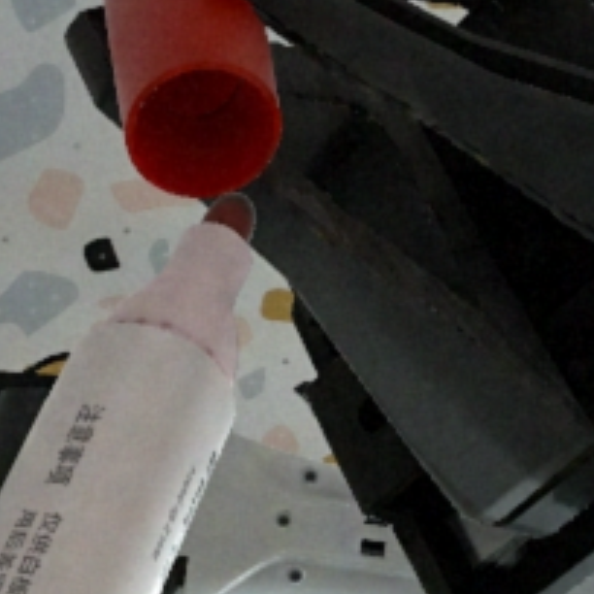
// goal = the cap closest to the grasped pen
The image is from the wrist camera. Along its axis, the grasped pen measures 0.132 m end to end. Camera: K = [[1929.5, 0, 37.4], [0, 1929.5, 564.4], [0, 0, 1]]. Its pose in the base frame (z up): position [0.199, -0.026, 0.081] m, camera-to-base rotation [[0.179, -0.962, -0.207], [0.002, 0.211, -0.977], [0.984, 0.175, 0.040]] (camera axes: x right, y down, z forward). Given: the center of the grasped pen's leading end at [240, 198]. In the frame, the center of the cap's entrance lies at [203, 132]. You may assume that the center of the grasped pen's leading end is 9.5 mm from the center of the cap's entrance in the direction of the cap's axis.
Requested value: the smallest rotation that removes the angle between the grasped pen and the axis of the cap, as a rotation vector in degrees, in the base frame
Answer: [17, 12, -11]

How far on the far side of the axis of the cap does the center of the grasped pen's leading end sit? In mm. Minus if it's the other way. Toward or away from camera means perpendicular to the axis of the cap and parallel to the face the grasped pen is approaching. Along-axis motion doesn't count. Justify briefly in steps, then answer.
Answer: Leading end at [240, 198], cap at [203, 132]
Gap along the axis ≈ 9.5 mm
Pushed straight in, it lands at [231, 145]
Its miss has a component of 18.1 px farther from the camera
Scale that way ≈ 8.73 px/mm
Offset = 18.1 / 8.73 = 2.1 mm
=> 2.1

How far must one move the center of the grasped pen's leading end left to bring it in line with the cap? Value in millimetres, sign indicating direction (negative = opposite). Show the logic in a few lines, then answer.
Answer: Leading end at [240, 198], cap at [203, 132]
Gap along the axis ≈ 9.5 mm
Pushed straight in, it lands at [231, 145]
Its miss has a component of 26.2 px right
Scale that way ≈ 10.19 px/mm
Offset = 26.2 / 10.19 = 2.6 mm
=> 2.6

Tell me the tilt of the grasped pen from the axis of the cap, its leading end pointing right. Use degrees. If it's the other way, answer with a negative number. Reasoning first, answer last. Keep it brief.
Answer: Leading end at [240, 198]
30 mm back along its center line: [138, 416]
If it were straight, that would be at [273, 397]
The difference has a component of 136.7 px left
At about 11.72 px/mm, that's 136.7 / 11.72 = 11.7 mm
Its rear end leans asin(11.7 / 30) = 23° that way, so its leading end points right
=> 23

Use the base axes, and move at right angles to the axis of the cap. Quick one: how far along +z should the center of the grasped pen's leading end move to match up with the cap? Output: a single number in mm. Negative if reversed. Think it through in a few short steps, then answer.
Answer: Move right ≈ -2.6 mm, along [0.35, 0.09, 0.93]
Move farther from the camera ≈ -2.1 mm, along [-0.78, -0.52, 0.34]
z: -2.6 × 0.93 + -2.1 × 0.34 = -3.1 mm
=> -3.1

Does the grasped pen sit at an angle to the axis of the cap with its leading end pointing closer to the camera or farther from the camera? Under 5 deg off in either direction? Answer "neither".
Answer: neither

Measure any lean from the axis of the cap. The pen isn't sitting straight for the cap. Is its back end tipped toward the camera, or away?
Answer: Away

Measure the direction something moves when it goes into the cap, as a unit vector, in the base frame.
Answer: [0.52, -0.85, -0.11]

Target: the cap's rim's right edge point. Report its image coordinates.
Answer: [271, 120]

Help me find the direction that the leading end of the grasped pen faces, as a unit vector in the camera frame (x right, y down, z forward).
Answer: [0.35, -0.74, 0.57]

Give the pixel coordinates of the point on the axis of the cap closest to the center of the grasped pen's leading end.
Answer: [210, 185]
